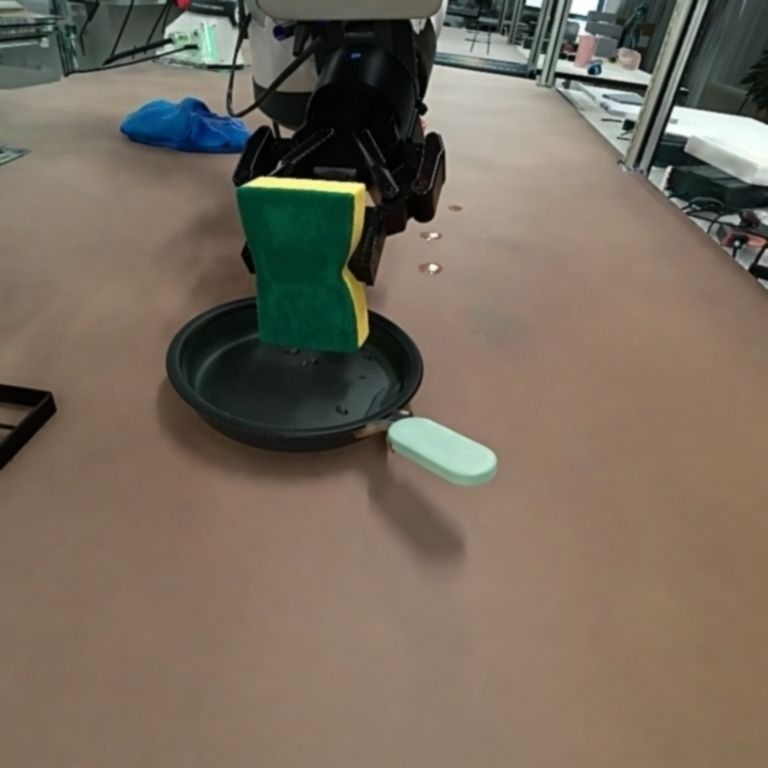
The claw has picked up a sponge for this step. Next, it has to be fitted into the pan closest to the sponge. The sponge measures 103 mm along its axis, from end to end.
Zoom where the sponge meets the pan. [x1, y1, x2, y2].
[110, 40, 580, 510]
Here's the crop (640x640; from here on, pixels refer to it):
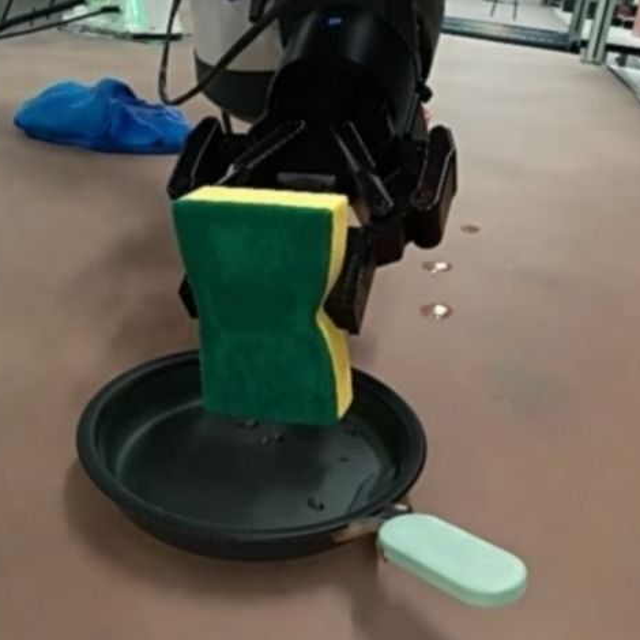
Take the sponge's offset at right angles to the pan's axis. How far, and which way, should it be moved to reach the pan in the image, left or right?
5.3 mm left
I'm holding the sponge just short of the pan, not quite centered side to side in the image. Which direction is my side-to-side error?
Rightward.
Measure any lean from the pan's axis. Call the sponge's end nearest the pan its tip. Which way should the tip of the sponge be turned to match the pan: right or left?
Left
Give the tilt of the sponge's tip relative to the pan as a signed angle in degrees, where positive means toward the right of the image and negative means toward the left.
+6°
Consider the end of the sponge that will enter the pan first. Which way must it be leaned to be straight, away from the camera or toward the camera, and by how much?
Away from the camera, 3°
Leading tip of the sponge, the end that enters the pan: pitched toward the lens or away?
Toward the lens
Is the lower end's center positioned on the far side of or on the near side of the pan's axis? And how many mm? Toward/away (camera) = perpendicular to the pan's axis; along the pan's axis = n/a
far side, 9.5 mm
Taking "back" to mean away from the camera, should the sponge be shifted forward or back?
forward
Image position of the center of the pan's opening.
(259, 424)
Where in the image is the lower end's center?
(270, 408)
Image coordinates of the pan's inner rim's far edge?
(262, 350)
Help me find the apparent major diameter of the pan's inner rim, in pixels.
325 px
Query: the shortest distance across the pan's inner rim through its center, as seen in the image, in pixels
177 px
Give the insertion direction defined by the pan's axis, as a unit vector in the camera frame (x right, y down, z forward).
[-0.11, 0.80, 0.58]
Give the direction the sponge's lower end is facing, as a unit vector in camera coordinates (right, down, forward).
[0.00, 0.83, 0.56]
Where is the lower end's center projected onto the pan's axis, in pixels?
(259, 418)
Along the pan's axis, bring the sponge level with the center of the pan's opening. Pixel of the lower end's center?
(270, 414)
